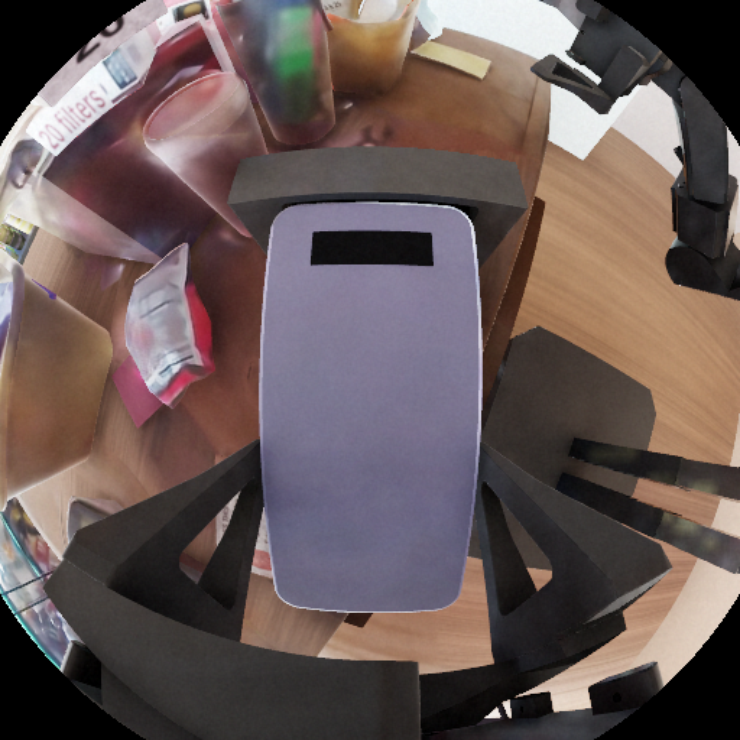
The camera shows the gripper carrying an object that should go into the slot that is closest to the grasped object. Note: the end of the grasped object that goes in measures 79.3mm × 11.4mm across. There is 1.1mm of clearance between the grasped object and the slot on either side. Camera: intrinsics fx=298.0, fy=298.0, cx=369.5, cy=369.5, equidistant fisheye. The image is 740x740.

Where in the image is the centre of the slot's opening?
x=380, y=208

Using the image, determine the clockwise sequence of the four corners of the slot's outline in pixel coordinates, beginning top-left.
x=279, y=203, x=481, y=207, x=472, y=223, x=288, y=220

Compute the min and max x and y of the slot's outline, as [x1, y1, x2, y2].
[279, 203, 481, 223]

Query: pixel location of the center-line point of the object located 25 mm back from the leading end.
x=371, y=263

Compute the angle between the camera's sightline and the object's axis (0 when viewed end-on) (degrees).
57

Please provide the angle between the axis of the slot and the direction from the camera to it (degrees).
54

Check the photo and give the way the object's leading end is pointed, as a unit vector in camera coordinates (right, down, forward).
[0.01, -1.00, 0.03]

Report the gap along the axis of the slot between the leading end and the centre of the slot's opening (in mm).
1.8

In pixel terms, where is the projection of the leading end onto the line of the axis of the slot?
x=380, y=212

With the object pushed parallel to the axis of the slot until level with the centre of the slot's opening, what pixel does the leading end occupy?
x=372, y=203

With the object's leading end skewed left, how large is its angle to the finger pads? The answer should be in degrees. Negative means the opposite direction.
0

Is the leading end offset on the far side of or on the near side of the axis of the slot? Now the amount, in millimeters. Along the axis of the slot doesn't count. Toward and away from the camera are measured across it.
3.5 mm to the near side

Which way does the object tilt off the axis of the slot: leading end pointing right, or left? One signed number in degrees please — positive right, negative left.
0

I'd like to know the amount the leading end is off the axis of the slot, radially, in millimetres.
4.8

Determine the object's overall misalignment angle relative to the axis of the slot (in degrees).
4
